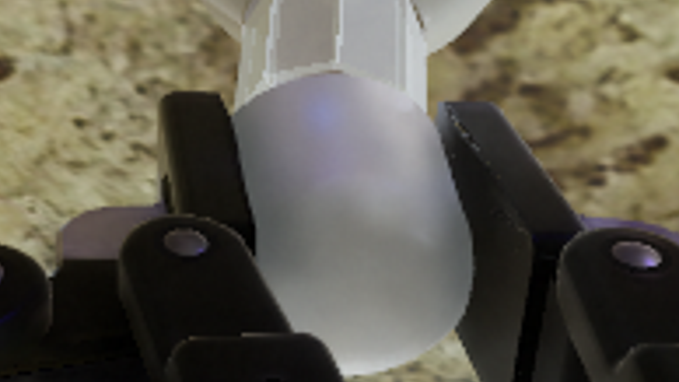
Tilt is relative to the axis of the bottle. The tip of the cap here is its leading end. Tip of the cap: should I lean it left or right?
Right.
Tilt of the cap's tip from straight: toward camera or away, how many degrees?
Away, 9°
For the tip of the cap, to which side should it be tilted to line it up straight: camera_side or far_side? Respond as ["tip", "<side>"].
["tip", "camera_side"]
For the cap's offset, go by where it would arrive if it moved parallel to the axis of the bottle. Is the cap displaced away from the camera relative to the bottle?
Yes
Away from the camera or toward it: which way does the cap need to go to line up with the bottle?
toward
